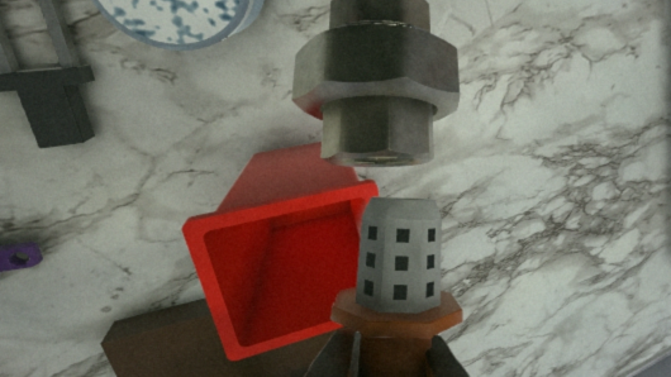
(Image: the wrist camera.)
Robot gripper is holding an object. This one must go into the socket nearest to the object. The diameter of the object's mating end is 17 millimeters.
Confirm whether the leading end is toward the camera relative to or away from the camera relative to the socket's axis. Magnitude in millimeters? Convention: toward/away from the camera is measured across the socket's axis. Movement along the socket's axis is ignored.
Hard to tell from this view: probably between 7.0 mm toward and 5.0 mm away. I'd look again from closer, or from another side.

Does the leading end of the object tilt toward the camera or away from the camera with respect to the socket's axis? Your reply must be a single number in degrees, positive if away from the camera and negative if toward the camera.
-1.0

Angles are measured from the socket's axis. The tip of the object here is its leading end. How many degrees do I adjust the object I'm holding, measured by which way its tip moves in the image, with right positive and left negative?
-3.7°

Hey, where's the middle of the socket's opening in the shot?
x=379, y=162

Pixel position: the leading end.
x=402, y=197

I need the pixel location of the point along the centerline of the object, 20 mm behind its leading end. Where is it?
x=397, y=296

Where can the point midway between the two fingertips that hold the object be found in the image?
x=394, y=324

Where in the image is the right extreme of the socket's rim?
x=418, y=161

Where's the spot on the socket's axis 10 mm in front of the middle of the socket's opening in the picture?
x=379, y=205

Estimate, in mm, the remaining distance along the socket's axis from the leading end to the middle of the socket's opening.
8.5 mm

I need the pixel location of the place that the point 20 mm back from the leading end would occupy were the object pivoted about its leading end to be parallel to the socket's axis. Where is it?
x=403, y=297

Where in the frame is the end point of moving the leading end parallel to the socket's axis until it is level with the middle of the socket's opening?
x=402, y=160

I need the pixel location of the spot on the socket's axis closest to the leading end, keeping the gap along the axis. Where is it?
x=379, y=198
